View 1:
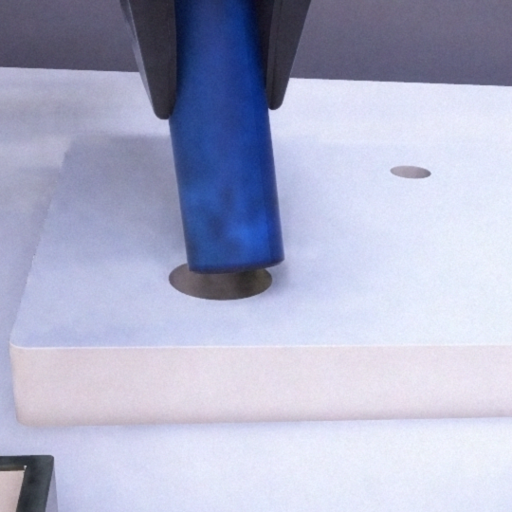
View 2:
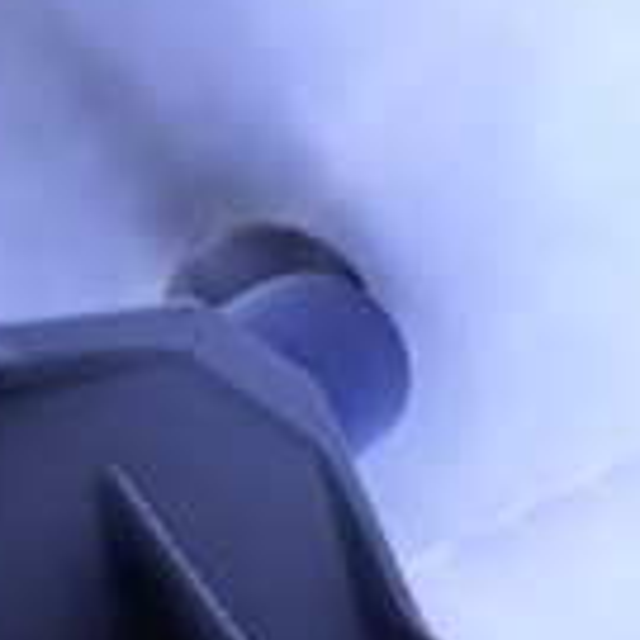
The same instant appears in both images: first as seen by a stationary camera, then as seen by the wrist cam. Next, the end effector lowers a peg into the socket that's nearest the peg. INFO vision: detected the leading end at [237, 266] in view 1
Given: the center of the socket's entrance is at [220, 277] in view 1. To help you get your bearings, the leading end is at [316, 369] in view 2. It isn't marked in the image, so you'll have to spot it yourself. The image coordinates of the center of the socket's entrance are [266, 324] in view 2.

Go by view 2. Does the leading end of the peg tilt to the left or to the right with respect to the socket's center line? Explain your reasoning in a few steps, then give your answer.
Leading end at [316, 369]
10 mm back along its center line: [273, 398]
If it were straight, that would be at [306, 424]
The difference has a component of 37.3 px to the left
At about 13.25 px/mm, that's 37.3 / 13.25 = 2.8 mm
Its back end leans asin(2.8 / 10) = 16° that way, so its leading end points to the right
Final answer: right
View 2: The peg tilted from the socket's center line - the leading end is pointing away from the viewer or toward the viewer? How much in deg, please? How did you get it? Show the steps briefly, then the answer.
Leading end at [316, 369]
10 mm back along its center line: [273, 398]
If it were straight, that would be at [306, 424]
The difference has a component of 15.7 px toward the viewer
At about 11.7 px/mm, that's 15.7 / 11.7 = 1.3 mm
Its back end leans asin(1.3 / 10) = 7° that way, so its leading end points away from the viewer
Final answer: 7° away
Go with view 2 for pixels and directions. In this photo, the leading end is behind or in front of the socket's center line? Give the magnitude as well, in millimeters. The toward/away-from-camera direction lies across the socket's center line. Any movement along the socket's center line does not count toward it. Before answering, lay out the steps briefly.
View 2: leading end at [316, 369], socket at [266, 324]
View 1: leading end at [237, 266], socket at [220, 277]
Let g be the gap along the axis, d the offset away from view 2's camera, and s the offset to the right in view 2
s ≈ 4.6 mm
In view 2 it looks 2.6 mm out along the axis: 0.42 g + 0.91 d - 0.03 s = 2.6
In view 1 it looks 1.9 mm out along the axis: 0.91 g - 0.31 d - 0.26 s = 1.9
Solving: g = 3.8 mm, d = 1.2 mm
Final answer: 1.2 mm behind
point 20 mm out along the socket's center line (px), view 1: [221, 163]
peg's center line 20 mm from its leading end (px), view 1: [222, 143]
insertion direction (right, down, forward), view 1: [-0.08, 0.88, 0.47]
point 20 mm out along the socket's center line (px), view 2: [241, 433]
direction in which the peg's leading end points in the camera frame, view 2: [0.30, 0.02, 0.96]
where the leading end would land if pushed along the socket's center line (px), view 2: [319, 349]
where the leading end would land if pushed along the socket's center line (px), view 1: [236, 287]
